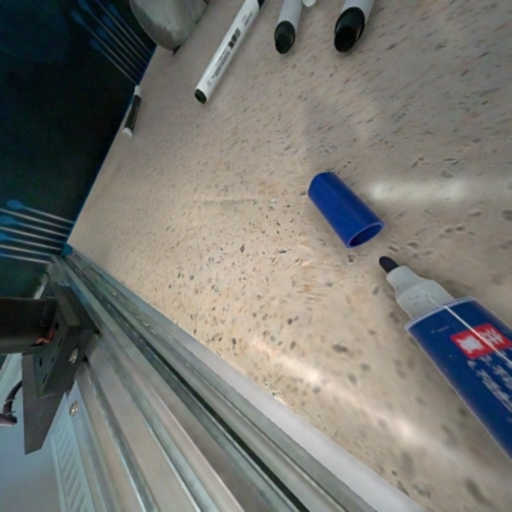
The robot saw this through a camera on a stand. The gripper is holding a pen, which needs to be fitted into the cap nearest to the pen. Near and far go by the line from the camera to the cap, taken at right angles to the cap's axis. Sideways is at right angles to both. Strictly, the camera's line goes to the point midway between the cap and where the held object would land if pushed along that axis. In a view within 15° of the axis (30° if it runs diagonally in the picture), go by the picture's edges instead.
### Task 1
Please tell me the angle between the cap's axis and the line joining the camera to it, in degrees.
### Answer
71
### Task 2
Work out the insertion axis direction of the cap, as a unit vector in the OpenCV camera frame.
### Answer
[-0.33, -0.80, 0.51]
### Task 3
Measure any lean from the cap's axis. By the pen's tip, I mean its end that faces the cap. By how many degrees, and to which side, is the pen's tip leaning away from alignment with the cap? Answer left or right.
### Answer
3 degrees, left
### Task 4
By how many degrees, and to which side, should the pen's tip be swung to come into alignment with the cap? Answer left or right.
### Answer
3 degrees, right
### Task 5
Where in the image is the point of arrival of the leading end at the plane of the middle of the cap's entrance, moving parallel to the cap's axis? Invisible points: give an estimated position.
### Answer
(366, 240)
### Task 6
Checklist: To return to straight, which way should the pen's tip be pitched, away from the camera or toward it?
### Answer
The tip should be pitched 13° toward the camera.
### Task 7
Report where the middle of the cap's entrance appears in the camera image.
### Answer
(364, 236)
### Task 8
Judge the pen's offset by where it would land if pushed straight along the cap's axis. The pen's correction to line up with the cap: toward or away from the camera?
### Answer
Toward
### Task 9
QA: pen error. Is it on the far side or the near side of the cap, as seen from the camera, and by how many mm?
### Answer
Far side, 5.1 mm
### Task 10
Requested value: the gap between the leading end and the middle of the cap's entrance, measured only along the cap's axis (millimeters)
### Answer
8.7
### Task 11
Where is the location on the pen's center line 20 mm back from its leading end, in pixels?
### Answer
(425, 302)
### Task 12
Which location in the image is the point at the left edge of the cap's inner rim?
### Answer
(350, 245)
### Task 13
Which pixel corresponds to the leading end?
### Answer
(381, 257)
